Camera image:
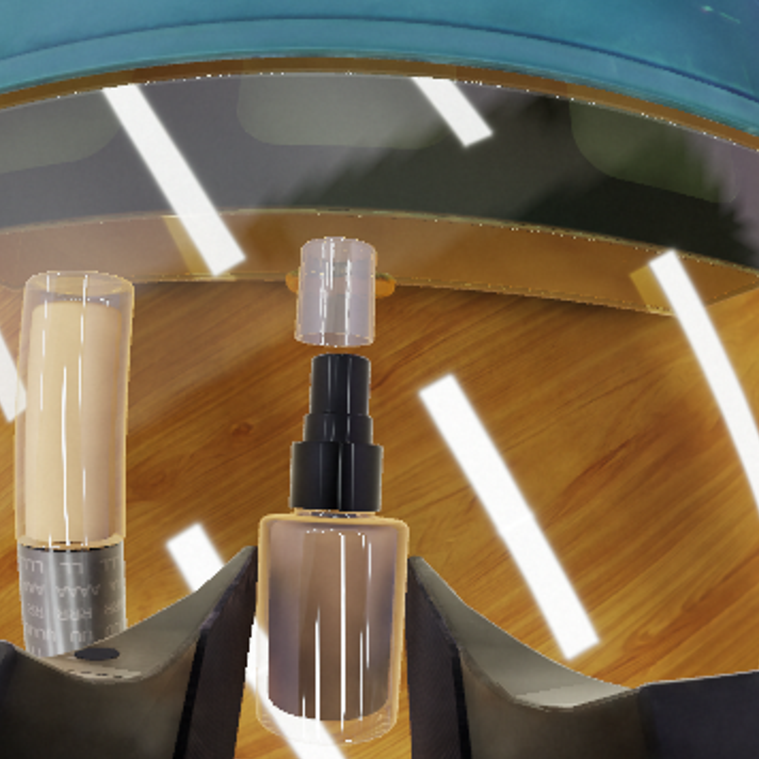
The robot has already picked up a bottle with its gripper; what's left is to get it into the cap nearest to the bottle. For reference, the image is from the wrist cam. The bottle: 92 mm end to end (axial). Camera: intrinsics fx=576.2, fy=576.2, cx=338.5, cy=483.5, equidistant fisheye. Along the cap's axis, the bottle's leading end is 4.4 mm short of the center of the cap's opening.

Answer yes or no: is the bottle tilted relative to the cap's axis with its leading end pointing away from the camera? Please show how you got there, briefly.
If it were straight, the bottle would be seen about 82° from end-on
It's seen about 78° from end-on
Its rear end leans 82 - 78 = 4° towards the camera, so its leading end points away from the camera
=> yes
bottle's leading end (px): (341, 358)
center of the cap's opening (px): (334, 340)
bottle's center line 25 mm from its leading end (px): (336, 458)
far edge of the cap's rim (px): (334, 345)
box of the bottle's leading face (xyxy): [311, 352, 370, 365]
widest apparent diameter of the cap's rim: 71 px
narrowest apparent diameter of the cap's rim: 12 px
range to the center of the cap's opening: 14.4 cm
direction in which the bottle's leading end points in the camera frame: [0.04, -1.00, 0.00]
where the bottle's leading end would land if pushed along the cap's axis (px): (341, 341)
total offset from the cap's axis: 3.0 mm
